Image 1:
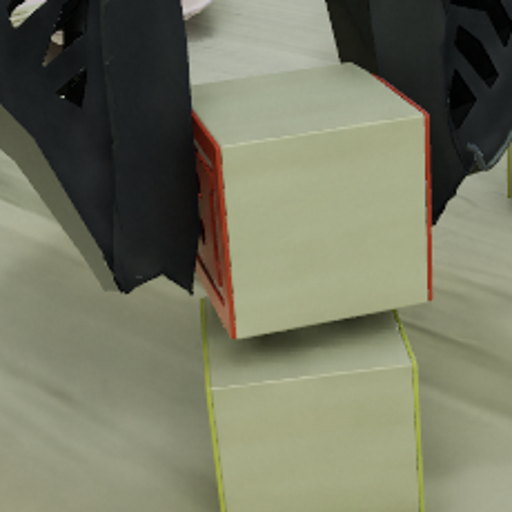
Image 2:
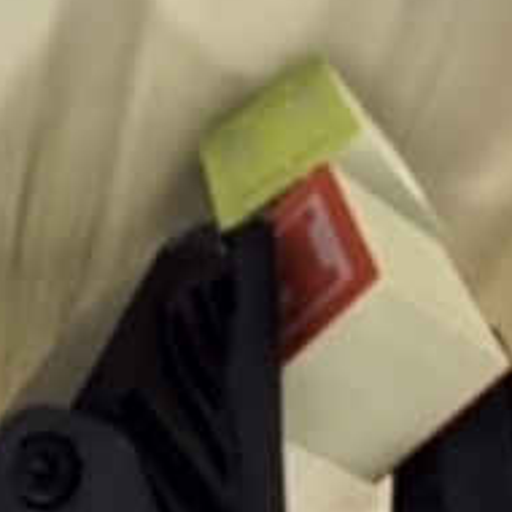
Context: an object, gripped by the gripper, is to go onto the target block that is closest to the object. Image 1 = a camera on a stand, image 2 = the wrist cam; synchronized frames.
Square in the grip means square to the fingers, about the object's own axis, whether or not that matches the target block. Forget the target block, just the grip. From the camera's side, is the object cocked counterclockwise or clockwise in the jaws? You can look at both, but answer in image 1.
clockwise
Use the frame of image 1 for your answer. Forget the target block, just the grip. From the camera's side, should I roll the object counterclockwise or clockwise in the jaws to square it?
counterclockwise
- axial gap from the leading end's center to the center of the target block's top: 6.0 mm
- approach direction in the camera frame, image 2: [-0.24, -0.51, 0.83]
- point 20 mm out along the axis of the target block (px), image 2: (374, 311)
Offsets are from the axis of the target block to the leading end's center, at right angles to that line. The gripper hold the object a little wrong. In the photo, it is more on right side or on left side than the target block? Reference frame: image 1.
Right side
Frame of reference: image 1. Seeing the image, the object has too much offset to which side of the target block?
The right
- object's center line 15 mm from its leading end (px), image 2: (350, 323)
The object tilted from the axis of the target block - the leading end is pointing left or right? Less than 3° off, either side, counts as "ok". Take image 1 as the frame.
ok
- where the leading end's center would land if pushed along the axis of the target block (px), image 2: (318, 241)
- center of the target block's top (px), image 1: (301, 327)
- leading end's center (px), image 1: (304, 280)
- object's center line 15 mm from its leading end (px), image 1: (299, 189)
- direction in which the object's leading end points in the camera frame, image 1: [0.06, 0.93, 0.37]
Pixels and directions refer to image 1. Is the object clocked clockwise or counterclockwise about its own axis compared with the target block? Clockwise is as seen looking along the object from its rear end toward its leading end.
counterclockwise
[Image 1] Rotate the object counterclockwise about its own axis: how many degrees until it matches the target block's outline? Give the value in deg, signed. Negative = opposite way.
-11
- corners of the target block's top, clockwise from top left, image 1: (198, 296), (383, 274), (418, 363), (204, 389)
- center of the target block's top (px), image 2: (340, 234)
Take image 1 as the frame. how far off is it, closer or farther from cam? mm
farther, 3.8 mm
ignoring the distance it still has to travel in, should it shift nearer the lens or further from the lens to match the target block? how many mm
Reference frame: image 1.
nearer the lens, 3.8 mm
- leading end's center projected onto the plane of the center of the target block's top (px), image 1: (307, 315)
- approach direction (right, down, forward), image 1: [0.09, 0.92, 0.38]
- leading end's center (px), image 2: (327, 263)
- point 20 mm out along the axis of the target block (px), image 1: (290, 206)
